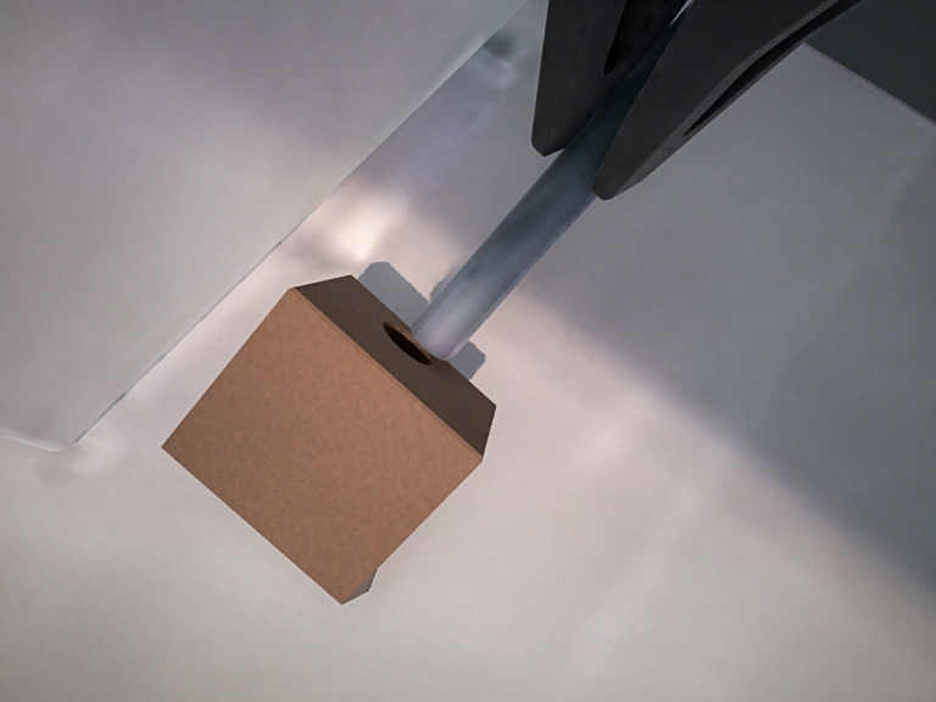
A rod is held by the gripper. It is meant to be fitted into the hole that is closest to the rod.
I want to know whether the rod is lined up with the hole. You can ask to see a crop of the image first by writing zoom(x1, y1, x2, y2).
zoom(350, 200, 560, 410)
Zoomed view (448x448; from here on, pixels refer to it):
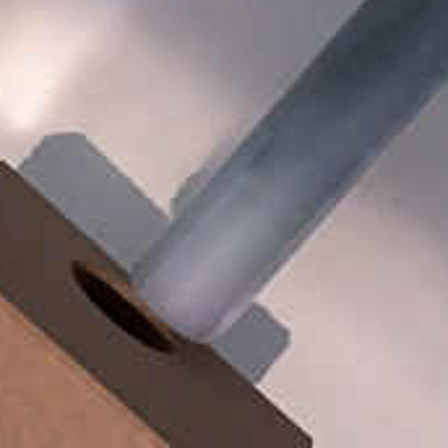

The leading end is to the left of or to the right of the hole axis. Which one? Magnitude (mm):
Right, 3.2 mm

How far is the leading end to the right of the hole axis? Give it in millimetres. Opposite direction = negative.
3.2

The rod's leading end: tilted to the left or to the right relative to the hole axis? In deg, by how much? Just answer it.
0°

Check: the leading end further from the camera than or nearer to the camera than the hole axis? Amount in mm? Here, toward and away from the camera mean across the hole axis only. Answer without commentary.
Further, 4.6 mm

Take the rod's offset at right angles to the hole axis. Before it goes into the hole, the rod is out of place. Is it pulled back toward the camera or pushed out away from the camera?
Pushed out
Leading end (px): (168, 310)
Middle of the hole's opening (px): (124, 306)
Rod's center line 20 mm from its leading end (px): (314, 145)
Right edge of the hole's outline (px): (175, 351)
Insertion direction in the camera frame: [-0.66, 0.72, 0.22]
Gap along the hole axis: 1.2 mm
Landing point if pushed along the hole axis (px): (160, 319)
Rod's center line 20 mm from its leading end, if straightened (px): (315, 146)
